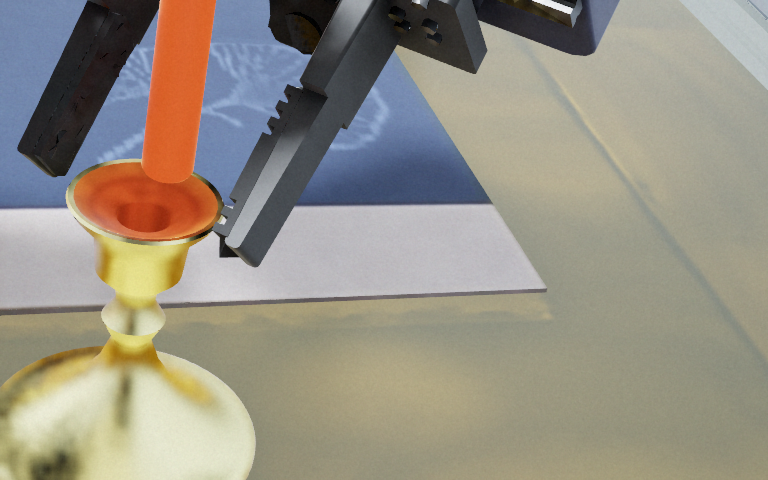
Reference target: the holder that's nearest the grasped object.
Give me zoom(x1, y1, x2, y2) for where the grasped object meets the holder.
zoom(10, 10, 340, 340)
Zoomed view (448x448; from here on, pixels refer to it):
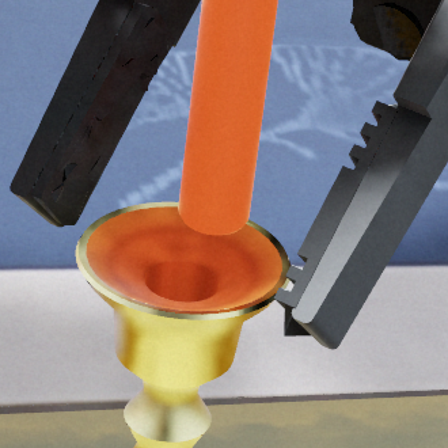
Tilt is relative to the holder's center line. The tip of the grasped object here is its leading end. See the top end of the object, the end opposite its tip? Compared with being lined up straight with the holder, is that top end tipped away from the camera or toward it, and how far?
Toward the camera, 3 degrees.
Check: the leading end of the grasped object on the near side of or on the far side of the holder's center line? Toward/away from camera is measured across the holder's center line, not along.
Far side
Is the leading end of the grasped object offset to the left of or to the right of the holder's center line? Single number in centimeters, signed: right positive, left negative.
0.38
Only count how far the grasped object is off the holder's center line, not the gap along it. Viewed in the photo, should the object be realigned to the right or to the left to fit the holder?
Left
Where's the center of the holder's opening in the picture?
[185, 255]
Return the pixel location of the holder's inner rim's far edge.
[190, 208]
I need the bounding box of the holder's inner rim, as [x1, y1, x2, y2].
[90, 207, 278, 307]
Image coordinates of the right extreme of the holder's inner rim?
[278, 266]
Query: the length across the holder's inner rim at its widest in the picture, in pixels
190
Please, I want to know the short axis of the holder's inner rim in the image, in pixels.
99
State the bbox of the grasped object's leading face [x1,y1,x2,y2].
[177, 197, 248, 237]
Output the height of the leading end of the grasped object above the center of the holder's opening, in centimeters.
0.62
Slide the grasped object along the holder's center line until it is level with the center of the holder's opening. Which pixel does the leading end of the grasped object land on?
[209, 249]
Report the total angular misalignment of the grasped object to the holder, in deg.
3
